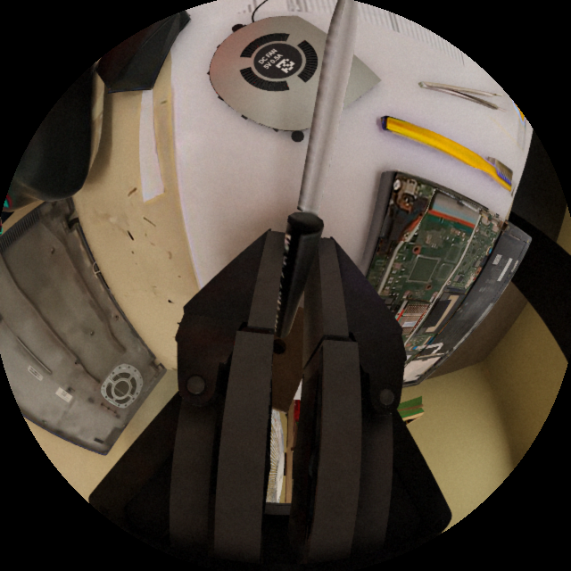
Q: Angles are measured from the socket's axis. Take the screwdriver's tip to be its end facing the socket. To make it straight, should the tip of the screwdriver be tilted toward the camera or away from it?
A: The tip should be tilted 2° away from the camera.
